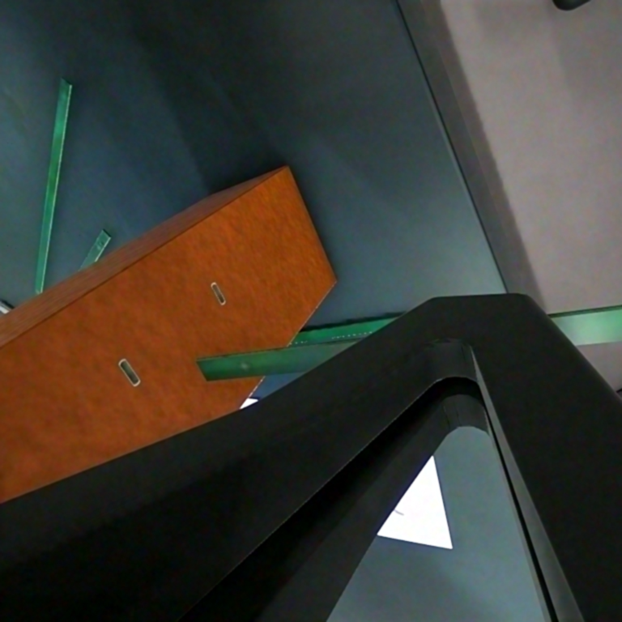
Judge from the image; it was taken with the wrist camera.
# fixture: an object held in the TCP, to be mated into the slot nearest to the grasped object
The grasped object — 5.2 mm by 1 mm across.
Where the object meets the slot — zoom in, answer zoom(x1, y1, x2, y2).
zoom(50, 210, 340, 500)
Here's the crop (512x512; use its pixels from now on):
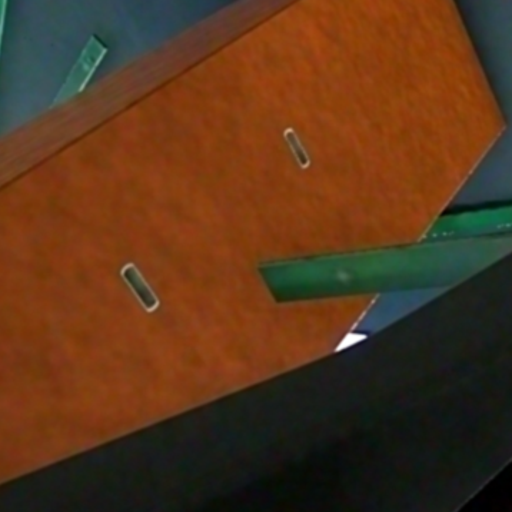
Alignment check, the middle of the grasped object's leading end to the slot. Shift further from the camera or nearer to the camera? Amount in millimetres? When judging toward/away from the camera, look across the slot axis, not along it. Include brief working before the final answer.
Leading end at (268, 282), slot at (140, 287)
Gap along the axis ≈ 22.6 mm
Pushed straight in, it lands at (139, 293)
Its miss has a component of 1.0 px nearer to the camera
Scale that way ≈ 7.49 px/mm
Offset = 1.0 / 7.49 = 0.1 mm
Final answer: 0.1 mm further
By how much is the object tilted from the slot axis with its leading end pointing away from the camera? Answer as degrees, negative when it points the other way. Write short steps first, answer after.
Leading end at (268, 282)
20 mm back along its center line: (439, 263)
If it were straight, that would be at (421, 270)
The difference has a component of 20.9 px further from the camera
At about 6.39 px/mm, that's 20.9 / 6.39 = 3.3 mm
Its back end leans asin(3.3 / 20) = 9° that way, so its leading end points nearer to the camera
Final answer: -9
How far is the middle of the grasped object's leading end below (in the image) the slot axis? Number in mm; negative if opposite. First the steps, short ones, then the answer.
Leading end at (268, 282), slot at (140, 287)
Gap along the axis ≈ 22.6 mm
Pushed straight in, it lands at (139, 293)
Its miss has a component of 5.4 px toward the bottom of the picture
Scale that way ≈ 8.33 px/mm
Offset = 5.4 / 8.33 = 0.6 mm
Final answer: 0.6
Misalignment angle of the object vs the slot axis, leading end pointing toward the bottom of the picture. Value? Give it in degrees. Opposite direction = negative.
1
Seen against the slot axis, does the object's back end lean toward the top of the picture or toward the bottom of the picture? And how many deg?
1° up
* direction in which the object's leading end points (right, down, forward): [-0.90, 0.14, 0.40]
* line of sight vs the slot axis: 34°
